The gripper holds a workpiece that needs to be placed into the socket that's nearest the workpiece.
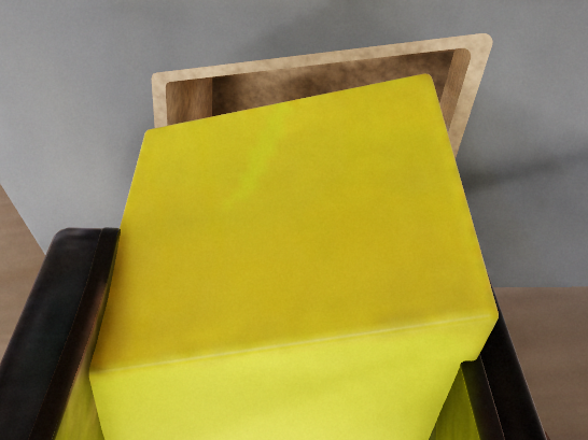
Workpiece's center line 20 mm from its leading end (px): (271,283)
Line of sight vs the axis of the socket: 38°
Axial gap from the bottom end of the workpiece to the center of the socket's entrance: 6.8 mm
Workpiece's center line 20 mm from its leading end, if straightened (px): (238,279)
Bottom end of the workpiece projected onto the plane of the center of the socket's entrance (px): (284,156)

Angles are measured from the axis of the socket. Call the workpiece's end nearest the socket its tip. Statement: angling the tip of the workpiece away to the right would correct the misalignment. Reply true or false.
true
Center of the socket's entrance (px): (296,165)
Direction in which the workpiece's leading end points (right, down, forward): [0.00, -0.71, 0.70]
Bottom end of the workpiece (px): (274,183)

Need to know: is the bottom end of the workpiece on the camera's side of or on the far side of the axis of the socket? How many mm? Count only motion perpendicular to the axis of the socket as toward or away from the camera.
0.9 mm to the camera's side

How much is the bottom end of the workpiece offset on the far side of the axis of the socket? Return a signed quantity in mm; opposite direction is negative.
-0.9
